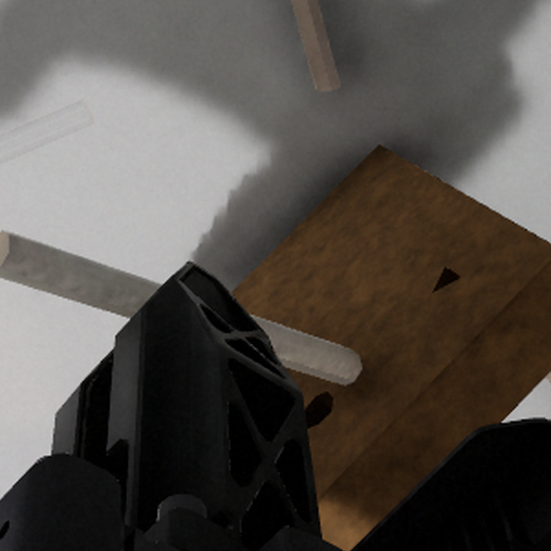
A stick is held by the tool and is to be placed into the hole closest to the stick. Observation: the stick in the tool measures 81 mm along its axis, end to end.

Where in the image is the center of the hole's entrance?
(317, 410)
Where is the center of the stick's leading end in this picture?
(348, 367)
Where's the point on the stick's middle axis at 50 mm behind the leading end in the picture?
(154, 304)
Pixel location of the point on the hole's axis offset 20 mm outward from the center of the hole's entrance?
(251, 347)
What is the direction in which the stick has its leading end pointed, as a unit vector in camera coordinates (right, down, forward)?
[0.69, 0.33, 0.65]
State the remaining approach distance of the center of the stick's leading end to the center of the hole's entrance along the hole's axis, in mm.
1.9 mm
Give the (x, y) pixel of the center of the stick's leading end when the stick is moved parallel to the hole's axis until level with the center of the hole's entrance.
(354, 373)
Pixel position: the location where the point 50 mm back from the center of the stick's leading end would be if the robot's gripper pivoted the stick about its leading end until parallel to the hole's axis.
(177, 199)
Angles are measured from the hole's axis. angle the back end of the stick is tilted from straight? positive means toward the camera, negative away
+17°
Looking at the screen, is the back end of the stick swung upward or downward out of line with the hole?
downward
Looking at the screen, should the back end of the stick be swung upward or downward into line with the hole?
upward
